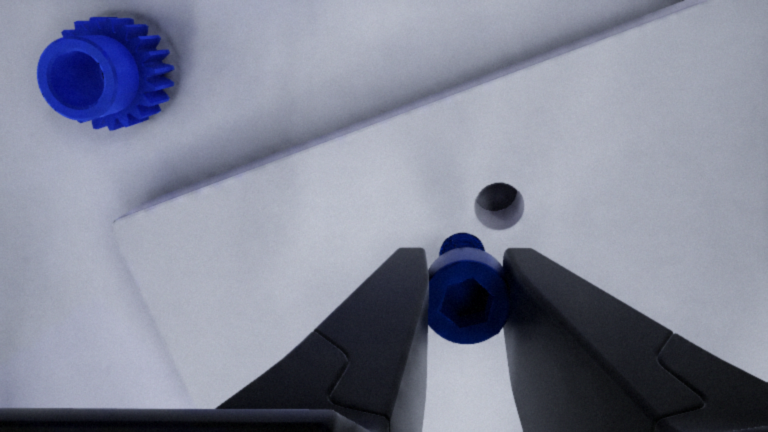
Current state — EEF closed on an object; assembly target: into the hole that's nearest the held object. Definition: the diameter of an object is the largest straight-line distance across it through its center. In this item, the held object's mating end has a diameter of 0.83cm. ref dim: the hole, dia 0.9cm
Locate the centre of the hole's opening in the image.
[499, 206]
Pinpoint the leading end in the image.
[462, 254]
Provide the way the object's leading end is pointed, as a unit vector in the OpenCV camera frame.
[0.08, -0.20, 0.98]
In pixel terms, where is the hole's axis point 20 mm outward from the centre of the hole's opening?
[507, 237]
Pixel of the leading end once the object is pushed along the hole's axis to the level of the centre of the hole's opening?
[461, 236]
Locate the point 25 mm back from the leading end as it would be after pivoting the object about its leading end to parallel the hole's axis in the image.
[464, 308]
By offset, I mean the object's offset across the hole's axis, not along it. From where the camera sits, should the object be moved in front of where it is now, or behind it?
in front
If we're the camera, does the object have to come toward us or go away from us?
toward us
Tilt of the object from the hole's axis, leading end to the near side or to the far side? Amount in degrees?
far side, 4 degrees
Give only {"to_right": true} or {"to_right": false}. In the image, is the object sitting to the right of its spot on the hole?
{"to_right": false}
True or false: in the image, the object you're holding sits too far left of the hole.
True
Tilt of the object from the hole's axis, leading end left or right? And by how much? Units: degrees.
left, 1 degree
